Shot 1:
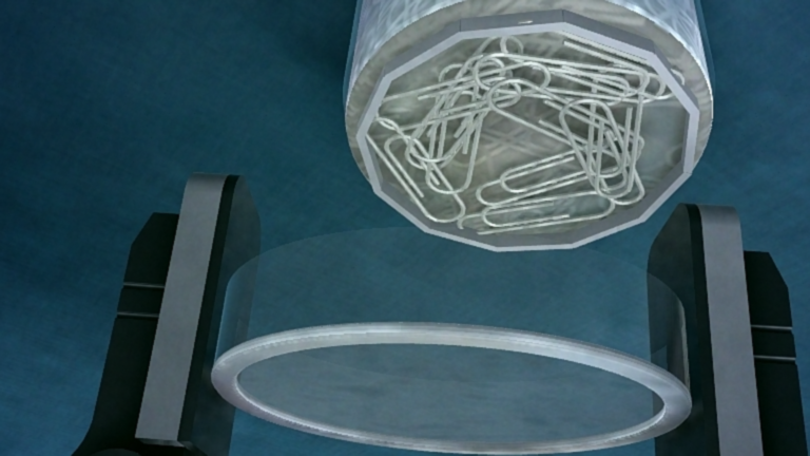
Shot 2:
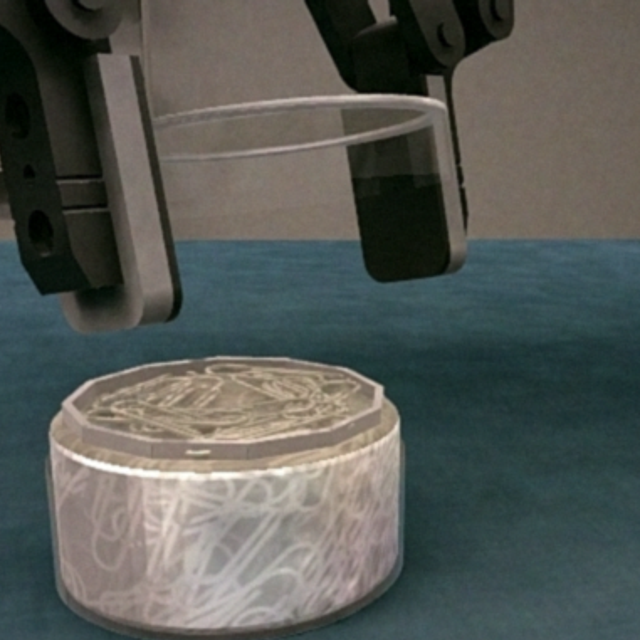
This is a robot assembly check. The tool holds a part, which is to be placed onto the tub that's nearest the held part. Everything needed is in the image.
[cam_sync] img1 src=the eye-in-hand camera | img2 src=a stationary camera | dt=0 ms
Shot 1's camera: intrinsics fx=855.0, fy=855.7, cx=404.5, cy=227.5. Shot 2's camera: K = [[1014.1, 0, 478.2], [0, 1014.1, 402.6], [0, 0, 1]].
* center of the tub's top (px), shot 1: (524, 155)
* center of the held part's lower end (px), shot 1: (450, 322)
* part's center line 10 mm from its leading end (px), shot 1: (447, 394)
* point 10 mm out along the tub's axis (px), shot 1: (524, 204)
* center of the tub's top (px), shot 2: (230, 393)
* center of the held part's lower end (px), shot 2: (279, 199)
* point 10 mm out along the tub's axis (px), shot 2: (228, 337)
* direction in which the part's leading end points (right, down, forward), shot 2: [0.13, 0.98, 0.16]
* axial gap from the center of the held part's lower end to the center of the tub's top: 33.1 mm
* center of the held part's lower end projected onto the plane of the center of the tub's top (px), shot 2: (283, 384)
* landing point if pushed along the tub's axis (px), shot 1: (459, 143)
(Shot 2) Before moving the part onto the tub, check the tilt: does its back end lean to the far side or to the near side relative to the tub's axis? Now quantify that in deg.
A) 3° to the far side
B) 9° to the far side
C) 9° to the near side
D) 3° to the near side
B
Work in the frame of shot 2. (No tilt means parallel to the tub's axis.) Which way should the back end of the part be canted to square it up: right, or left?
It should be canted right.
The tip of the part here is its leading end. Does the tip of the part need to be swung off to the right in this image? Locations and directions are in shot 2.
No.
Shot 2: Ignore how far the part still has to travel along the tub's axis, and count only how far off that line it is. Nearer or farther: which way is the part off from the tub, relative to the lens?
Farther
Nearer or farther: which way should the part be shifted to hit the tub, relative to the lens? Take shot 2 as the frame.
Nearer
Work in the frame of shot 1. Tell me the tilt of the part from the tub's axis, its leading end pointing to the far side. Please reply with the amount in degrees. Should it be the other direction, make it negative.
-12
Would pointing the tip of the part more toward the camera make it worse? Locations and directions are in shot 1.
Yes
